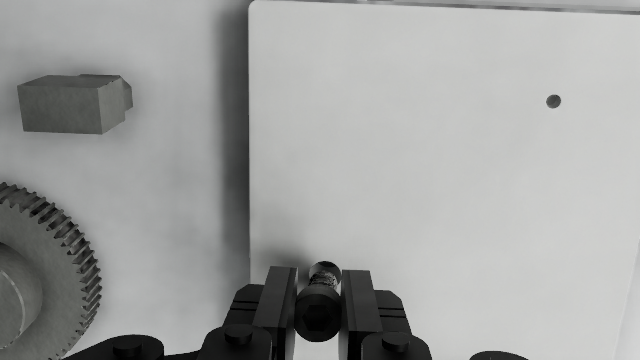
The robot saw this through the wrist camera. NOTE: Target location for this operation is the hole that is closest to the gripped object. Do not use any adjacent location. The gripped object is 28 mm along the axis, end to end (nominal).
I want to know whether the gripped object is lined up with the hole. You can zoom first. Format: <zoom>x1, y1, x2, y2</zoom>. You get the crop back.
<zoom>240, 210, 390, 360</zoom>
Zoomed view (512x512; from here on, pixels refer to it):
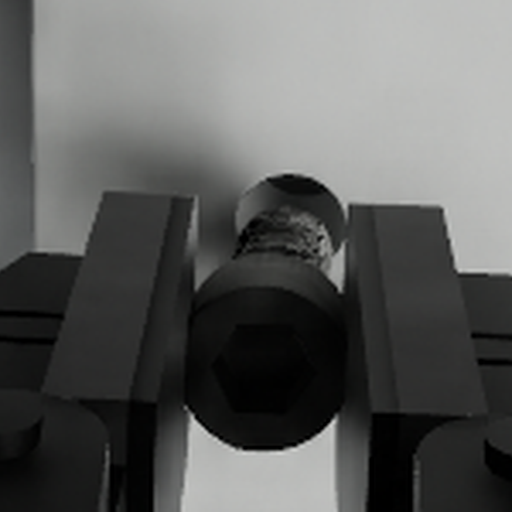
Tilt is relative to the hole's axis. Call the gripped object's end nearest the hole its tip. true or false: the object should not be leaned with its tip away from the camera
true
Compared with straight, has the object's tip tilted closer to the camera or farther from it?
Farther from the camera.
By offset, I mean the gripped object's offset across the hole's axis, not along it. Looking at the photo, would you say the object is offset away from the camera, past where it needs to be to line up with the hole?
Yes
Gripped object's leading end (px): [284, 251]
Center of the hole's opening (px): [290, 224]
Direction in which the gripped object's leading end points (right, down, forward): [0.06, -0.13, 0.99]
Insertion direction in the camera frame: [0.09, -0.33, 0.94]
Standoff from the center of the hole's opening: 0.11 cm
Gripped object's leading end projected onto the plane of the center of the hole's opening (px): [285, 245]
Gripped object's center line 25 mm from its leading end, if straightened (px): [254, 422]
